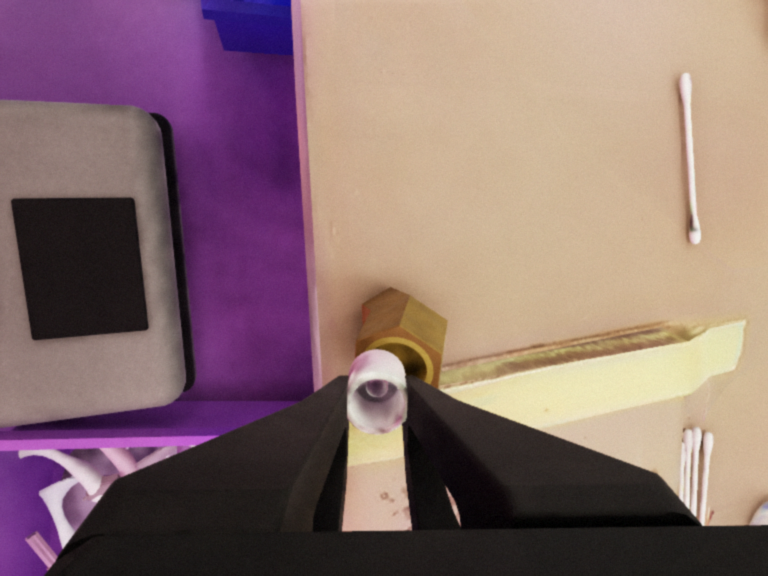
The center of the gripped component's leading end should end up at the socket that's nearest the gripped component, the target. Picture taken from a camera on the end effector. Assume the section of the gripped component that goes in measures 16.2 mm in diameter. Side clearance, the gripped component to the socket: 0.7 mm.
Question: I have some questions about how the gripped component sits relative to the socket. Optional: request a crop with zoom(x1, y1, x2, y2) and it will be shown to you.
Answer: zoom(290, 300, 450, 460)
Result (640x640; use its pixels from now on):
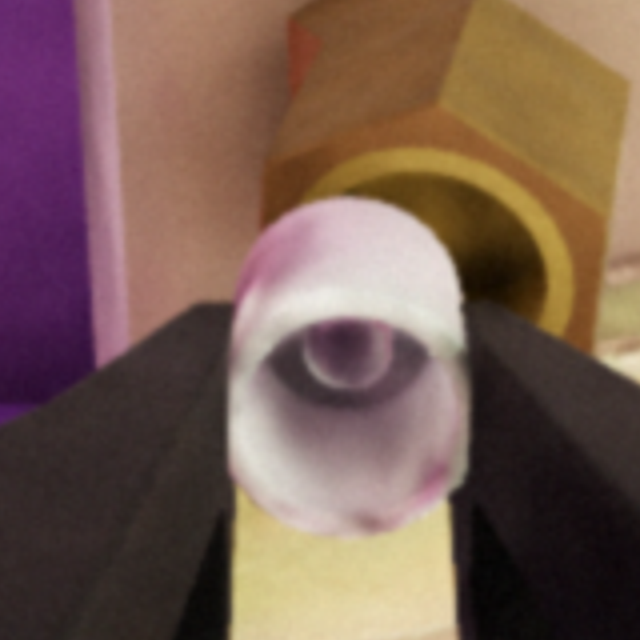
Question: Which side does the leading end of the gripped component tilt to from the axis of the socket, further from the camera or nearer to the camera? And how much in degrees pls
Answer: 15° further
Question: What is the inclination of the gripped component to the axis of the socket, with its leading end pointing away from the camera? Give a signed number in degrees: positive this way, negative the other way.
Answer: 15
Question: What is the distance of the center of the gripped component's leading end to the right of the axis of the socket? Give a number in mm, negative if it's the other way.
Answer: -5
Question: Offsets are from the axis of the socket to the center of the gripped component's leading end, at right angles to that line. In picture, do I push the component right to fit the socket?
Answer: Yes
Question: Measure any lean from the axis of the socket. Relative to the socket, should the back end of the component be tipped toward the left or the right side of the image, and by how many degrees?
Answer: Toward the left side, 9 degrees
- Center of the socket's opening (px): (426, 276)
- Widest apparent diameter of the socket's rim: 244 px
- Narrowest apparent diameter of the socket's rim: 198 px
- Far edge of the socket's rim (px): (394, 367)
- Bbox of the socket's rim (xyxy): [309, 171, 547, 375]
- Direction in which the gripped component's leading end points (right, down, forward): [-0.02, -0.21, 0.98]
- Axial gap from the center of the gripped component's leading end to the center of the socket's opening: 4 mm
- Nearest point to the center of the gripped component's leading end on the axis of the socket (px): (415, 311)
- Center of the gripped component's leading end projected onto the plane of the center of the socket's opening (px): (360, 266)
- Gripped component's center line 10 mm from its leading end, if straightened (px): (314, 389)
